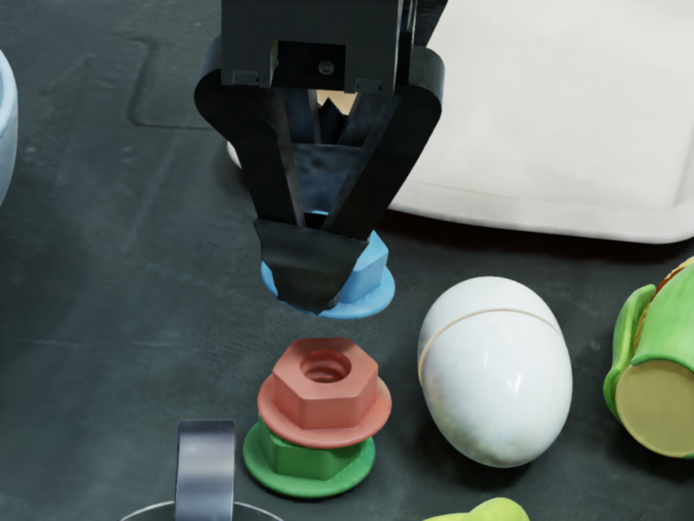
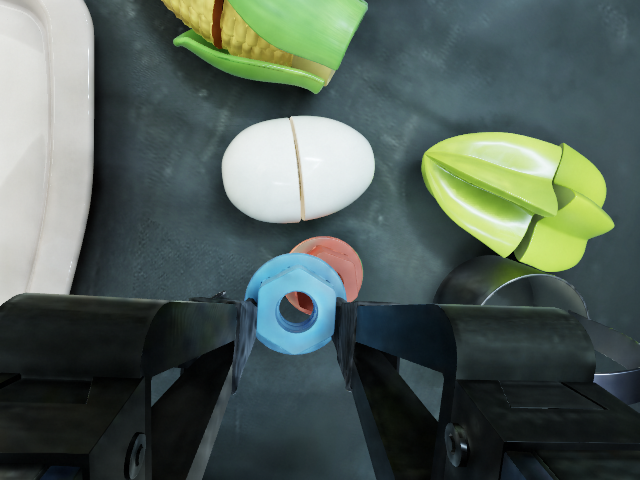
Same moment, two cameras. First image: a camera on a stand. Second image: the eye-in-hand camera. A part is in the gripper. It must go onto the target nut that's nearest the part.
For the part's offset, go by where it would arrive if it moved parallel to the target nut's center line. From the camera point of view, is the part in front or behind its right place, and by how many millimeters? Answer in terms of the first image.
Behind, 13 mm

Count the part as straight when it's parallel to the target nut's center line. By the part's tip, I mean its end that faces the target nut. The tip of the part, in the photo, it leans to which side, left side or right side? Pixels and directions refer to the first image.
left

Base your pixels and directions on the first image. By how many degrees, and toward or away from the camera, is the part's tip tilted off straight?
3 degrees, toward the camera.

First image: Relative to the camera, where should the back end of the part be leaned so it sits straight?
Toward the camera

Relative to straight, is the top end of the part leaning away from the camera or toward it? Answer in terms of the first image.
It leans 3 degrees away from the camera.
